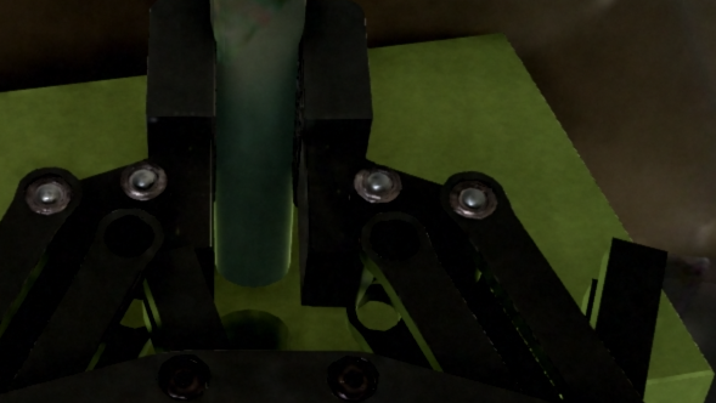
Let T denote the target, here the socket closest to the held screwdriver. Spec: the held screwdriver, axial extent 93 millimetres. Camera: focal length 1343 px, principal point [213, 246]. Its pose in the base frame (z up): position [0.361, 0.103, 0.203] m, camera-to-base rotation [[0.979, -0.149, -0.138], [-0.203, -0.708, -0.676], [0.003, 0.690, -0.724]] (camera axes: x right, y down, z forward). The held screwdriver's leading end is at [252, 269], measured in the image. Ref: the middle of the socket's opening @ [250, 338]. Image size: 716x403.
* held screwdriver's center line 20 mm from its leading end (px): [255, 145]
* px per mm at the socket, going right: 7.1
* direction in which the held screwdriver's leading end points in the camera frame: [0.00, 0.78, 0.62]
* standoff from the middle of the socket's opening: 13 mm
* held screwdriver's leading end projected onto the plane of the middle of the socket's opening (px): [250, 335]
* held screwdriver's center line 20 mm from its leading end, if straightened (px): [255, 154]
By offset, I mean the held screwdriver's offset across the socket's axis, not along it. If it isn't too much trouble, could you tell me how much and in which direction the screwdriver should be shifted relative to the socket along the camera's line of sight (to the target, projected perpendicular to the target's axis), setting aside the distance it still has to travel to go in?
1 mm toward the camera
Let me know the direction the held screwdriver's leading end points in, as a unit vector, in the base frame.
[-0.20, -0.98, 0.09]
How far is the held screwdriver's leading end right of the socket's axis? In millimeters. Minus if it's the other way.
0
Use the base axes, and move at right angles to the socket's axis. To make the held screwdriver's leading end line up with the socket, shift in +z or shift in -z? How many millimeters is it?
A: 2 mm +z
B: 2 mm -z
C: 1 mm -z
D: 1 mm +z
D
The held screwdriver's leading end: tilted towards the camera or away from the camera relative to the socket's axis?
towards
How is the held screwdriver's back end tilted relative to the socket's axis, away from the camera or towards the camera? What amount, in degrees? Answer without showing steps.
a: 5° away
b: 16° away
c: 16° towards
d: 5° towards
a
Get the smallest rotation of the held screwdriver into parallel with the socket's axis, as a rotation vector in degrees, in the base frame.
[5, -1, 0]
